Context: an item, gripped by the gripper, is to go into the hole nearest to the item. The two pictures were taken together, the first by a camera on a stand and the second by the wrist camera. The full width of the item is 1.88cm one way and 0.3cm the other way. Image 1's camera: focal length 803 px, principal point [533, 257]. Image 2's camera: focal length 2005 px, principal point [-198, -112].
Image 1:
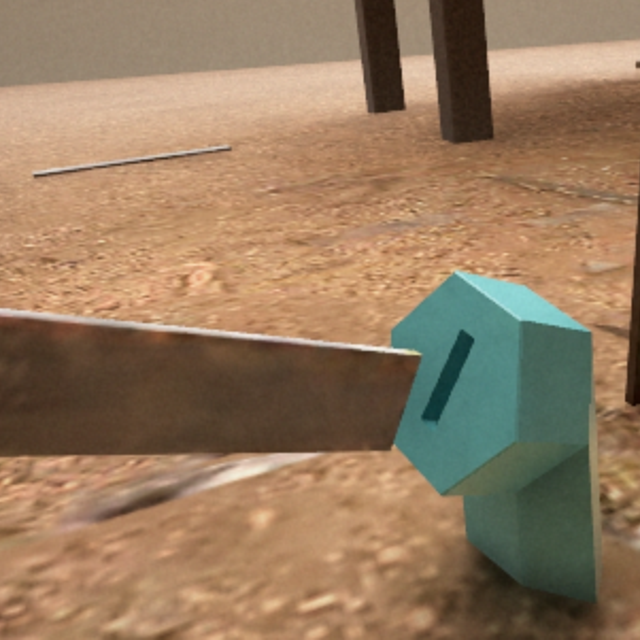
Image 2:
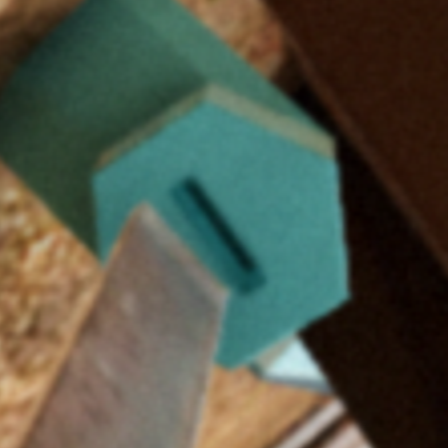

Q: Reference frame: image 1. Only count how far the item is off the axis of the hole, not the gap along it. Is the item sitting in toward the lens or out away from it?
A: in
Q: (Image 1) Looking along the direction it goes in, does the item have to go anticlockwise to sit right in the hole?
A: No
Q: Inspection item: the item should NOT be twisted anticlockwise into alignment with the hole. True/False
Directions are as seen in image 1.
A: True
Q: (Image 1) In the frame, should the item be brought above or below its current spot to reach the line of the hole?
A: Above
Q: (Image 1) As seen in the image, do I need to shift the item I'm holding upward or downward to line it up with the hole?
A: upward
